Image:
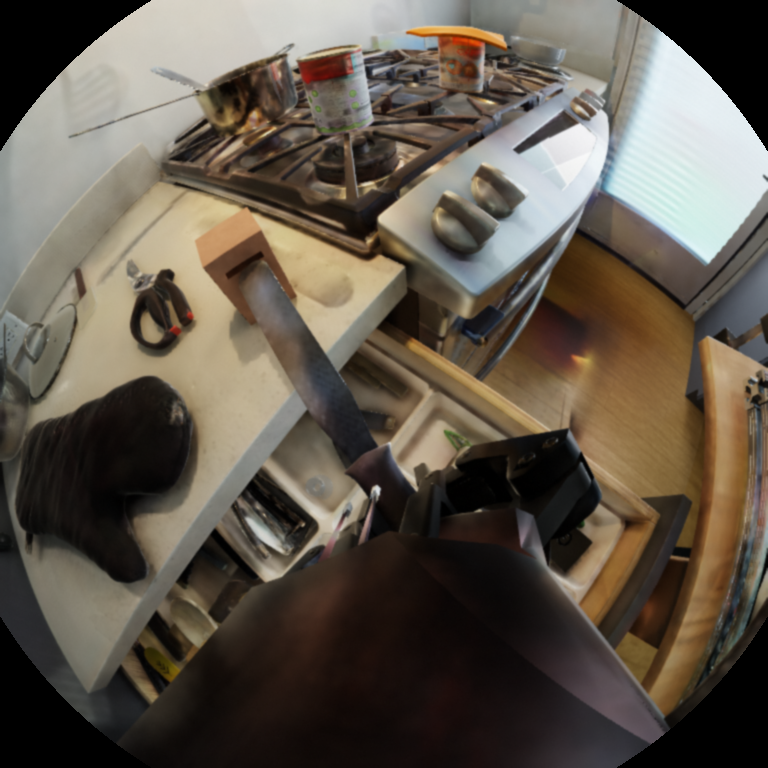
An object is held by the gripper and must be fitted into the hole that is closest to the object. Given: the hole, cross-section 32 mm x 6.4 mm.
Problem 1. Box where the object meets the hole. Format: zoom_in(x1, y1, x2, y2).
zoom_in(180, 220, 350, 390)
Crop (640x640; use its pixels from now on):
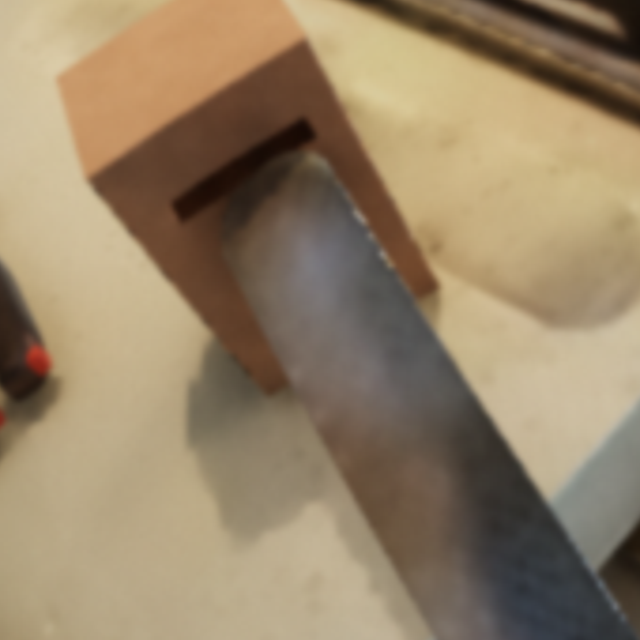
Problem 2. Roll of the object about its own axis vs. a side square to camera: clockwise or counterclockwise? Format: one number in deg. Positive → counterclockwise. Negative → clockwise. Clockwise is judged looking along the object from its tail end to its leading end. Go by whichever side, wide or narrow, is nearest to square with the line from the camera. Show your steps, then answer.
Across its leading end, its midline runs from [226, 201] to [282, 149]
Square to the camera, that would run from [221, 196] to [287, 154]
So it's rolled about 16° counterclockwise
=> 16
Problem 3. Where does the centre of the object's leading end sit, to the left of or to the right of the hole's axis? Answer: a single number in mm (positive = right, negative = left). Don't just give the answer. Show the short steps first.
Leading end at [254, 175], hole at [240, 170]
Gap along the axis ≈ 1.7 mm
Pushed straight in, it lands at [251, 170]
Its miss has a component of 9.8 px right
Scale that way ≈ 5.21 px/mm
Offset = 9.8 / 5.21 = 1.9 mm
=> 1.9
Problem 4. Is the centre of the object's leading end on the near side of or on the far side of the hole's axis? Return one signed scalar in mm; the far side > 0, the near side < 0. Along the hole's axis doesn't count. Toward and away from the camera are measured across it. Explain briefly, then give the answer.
Leading end at [254, 175], hole at [240, 170]
Gap along the axis ≈ 1.7 mm
Pushed straight in, it lands at [251, 170]
Its miss has a component of 5.7 px to the far side
Scale that way ≈ 3.97 px/mm
Offset = 5.7 / 3.97 = 1.4 mm
=> 1.4
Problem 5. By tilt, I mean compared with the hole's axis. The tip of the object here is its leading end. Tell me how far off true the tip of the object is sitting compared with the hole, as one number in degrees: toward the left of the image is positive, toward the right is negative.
3°
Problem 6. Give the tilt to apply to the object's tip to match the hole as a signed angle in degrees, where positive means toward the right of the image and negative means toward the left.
+3°
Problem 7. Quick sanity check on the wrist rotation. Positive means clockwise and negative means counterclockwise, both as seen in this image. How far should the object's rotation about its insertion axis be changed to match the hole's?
14°
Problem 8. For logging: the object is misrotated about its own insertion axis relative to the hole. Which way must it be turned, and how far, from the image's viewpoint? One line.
clockwise 14 degrees
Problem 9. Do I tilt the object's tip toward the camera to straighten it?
No.
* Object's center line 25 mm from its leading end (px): [305, 262]
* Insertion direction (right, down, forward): [-0.54, -0.76, 0.35]
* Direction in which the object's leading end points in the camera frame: [-0.57, -0.81, 0.15]
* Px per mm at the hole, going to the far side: 4.0
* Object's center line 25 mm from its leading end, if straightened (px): [292, 249]
